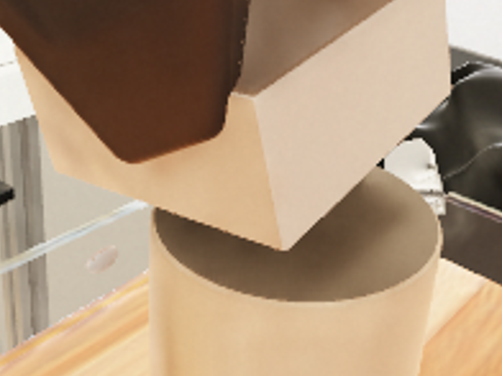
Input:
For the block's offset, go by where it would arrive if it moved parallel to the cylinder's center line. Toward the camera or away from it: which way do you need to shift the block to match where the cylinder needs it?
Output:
Toward
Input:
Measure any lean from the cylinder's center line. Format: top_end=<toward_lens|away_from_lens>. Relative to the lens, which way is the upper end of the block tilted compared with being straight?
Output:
top_end=toward_lens
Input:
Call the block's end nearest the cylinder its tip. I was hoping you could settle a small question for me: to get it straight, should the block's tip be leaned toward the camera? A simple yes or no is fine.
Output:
Yes
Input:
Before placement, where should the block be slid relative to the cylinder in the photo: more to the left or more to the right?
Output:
It should be slid more to the right.
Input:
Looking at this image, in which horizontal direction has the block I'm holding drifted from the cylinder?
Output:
To the left.
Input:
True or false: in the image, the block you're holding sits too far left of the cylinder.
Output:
True
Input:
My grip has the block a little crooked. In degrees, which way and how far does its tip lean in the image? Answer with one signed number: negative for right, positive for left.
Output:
-13°
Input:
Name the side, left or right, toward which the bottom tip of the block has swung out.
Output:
right
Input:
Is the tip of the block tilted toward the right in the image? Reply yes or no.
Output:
yes
